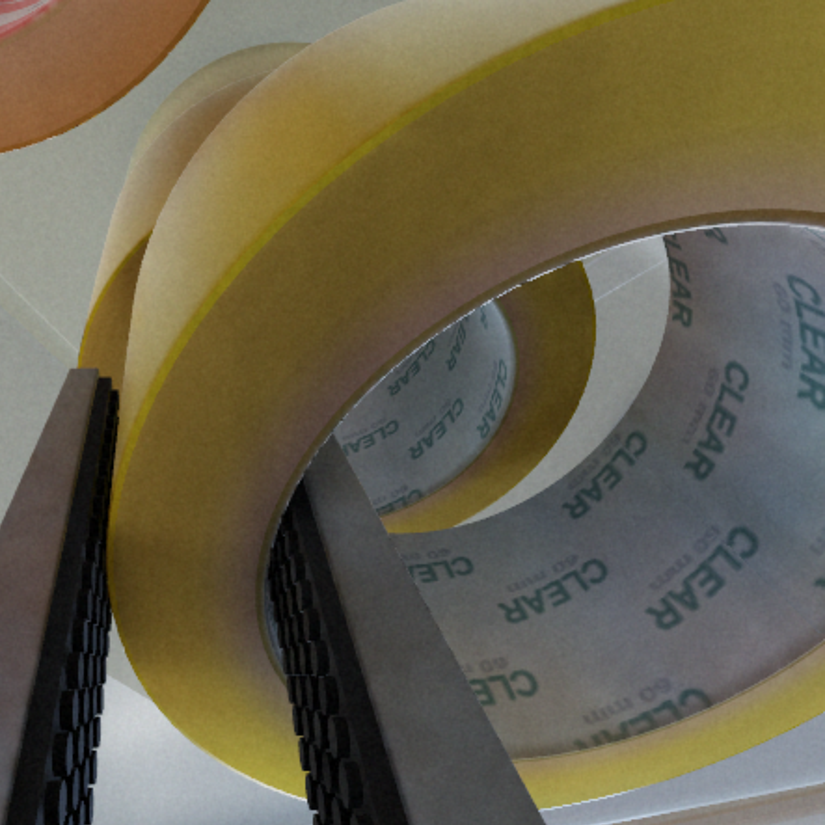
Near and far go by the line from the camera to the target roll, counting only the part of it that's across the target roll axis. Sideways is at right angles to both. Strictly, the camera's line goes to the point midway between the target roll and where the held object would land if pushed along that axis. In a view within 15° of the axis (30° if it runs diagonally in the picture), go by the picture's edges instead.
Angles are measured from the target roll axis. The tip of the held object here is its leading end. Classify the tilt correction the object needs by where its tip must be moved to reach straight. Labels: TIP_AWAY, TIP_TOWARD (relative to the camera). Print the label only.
TIP_TOWARD
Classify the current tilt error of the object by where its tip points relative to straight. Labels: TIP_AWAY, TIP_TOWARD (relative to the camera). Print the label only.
TIP_AWAY
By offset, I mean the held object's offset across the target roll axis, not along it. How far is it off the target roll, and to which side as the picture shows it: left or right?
24.6 mm to the right
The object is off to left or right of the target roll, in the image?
Right
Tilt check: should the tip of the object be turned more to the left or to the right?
right
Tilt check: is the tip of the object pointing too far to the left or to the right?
left
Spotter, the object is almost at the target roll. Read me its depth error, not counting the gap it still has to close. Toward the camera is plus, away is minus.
+14.6 mm
